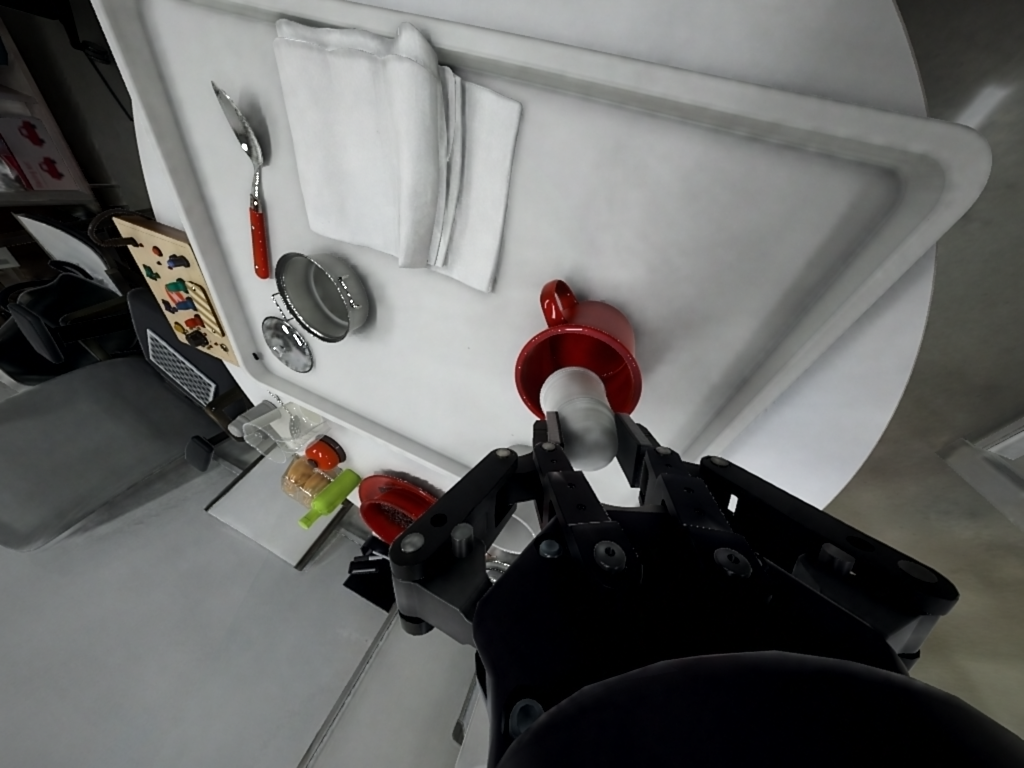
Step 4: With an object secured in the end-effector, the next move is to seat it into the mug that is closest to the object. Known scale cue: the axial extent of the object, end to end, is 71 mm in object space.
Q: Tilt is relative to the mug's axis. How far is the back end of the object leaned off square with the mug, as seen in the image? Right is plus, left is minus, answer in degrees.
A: 14°

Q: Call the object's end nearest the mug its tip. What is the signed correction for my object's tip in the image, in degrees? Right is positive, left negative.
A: 14°

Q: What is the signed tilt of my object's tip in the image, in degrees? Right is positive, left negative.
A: -14°

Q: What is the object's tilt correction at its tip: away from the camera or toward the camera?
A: The tip needs 18° toward the camera.

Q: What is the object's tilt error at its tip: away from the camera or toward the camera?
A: The tip is off by 18° away from the camera.

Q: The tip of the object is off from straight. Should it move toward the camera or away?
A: toward

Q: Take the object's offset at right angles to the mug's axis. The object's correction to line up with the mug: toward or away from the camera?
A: Toward

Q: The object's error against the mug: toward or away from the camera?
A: Away

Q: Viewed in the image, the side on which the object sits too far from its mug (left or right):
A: Right
